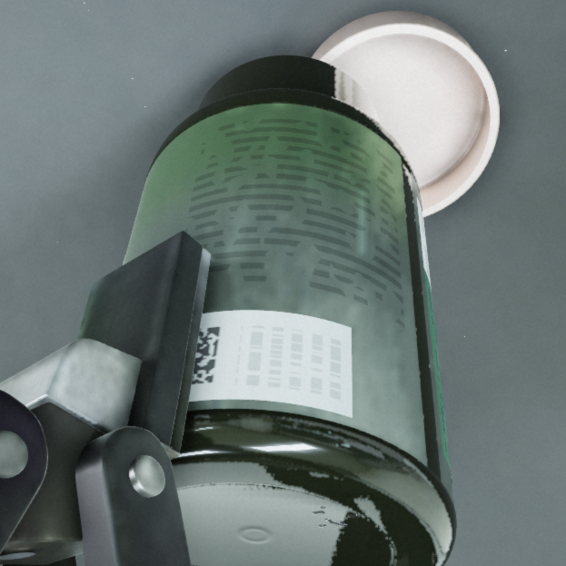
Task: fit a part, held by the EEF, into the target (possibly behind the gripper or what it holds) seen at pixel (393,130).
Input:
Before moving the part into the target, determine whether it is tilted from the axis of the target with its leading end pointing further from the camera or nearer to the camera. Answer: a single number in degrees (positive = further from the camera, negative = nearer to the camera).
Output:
-14
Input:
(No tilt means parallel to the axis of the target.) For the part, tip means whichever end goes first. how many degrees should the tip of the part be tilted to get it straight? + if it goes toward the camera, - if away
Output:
-14°
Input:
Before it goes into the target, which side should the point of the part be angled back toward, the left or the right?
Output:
It should be angled back toward the left.
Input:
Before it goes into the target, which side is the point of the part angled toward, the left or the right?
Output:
It's angled toward the right.
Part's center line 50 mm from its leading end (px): (275, 277)
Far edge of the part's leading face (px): (295, 212)
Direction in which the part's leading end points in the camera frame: [0.09, -0.74, 0.66]
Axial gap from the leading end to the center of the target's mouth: 7.5 mm
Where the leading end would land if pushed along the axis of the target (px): (287, 130)
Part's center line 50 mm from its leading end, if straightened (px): (276, 228)
